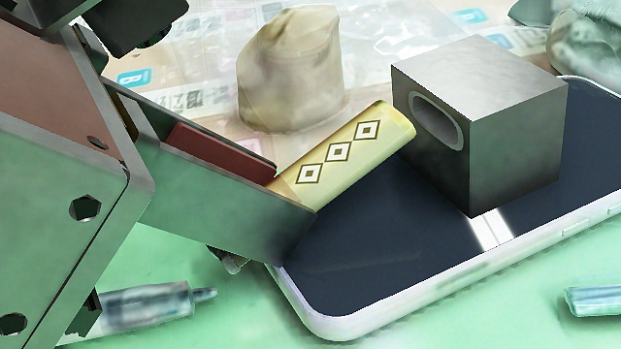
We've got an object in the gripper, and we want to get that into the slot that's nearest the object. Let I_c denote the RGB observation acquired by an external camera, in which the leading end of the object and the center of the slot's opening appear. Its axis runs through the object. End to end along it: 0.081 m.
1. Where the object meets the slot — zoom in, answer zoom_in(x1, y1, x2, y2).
zoom_in(210, 10, 480, 280)
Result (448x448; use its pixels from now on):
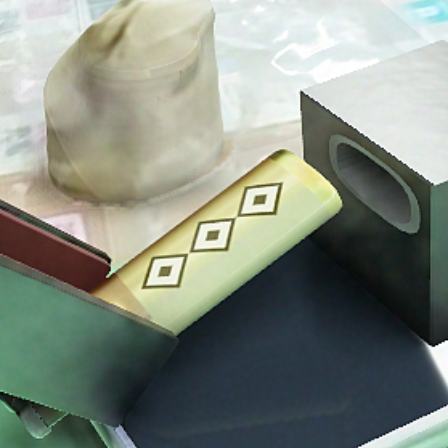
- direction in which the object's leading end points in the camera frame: [0.80, -0.60, 0.08]
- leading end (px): (313,175)
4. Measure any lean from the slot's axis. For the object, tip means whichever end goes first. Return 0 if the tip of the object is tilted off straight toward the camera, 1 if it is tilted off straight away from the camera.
0
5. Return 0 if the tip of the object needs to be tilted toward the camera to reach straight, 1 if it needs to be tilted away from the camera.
1
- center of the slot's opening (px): (372,182)
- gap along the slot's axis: 6.7 mm
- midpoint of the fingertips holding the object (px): (107,335)
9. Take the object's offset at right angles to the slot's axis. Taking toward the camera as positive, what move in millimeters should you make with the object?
11.1 mm
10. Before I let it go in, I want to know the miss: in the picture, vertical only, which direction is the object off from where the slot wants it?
Up
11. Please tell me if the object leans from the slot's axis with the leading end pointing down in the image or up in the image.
up
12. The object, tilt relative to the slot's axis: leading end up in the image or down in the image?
up
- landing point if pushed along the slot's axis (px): (339,165)
